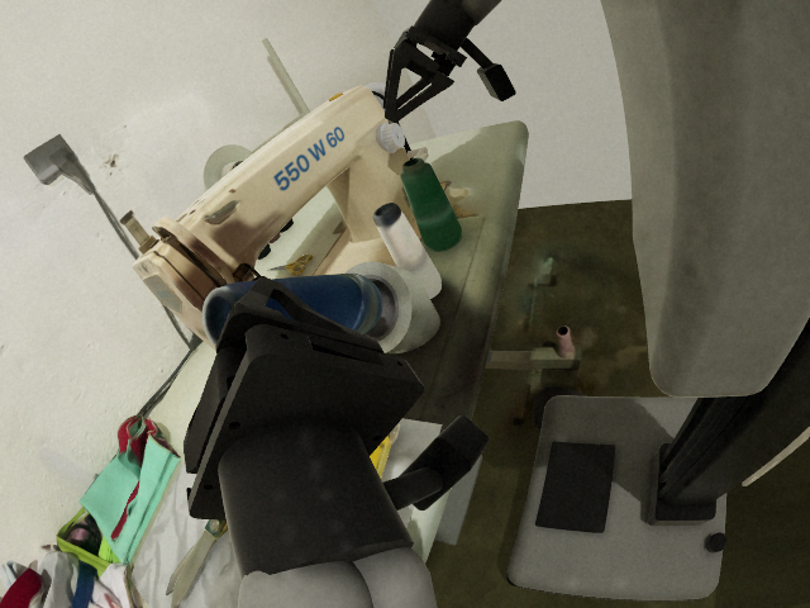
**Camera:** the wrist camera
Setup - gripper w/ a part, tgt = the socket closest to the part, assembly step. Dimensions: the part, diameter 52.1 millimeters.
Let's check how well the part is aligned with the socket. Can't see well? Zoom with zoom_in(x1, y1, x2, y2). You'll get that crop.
zoom_in(150, 140, 500, 490)
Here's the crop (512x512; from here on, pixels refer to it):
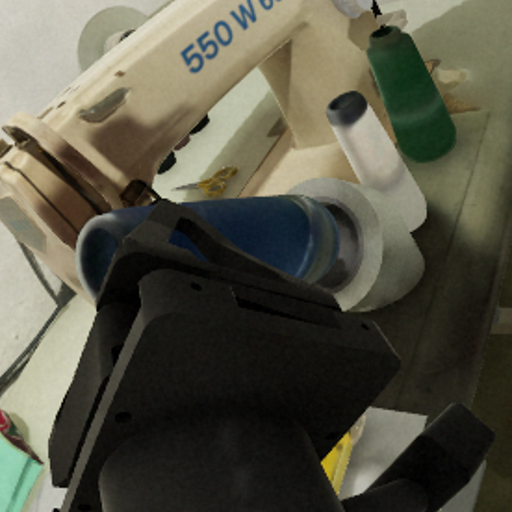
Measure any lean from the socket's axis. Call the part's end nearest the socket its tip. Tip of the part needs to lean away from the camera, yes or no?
No
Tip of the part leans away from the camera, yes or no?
Yes
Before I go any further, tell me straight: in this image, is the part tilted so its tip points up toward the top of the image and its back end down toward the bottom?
Yes
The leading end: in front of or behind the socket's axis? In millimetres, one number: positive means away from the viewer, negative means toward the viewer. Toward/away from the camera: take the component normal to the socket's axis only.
-6.7
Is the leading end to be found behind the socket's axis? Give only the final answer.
no
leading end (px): (304, 239)
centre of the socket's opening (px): (318, 246)
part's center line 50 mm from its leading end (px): (255, 244)
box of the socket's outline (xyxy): [282, 201, 359, 291]
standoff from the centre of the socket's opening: 27.7 mm
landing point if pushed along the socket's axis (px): (328, 240)
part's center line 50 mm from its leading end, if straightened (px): (251, 237)
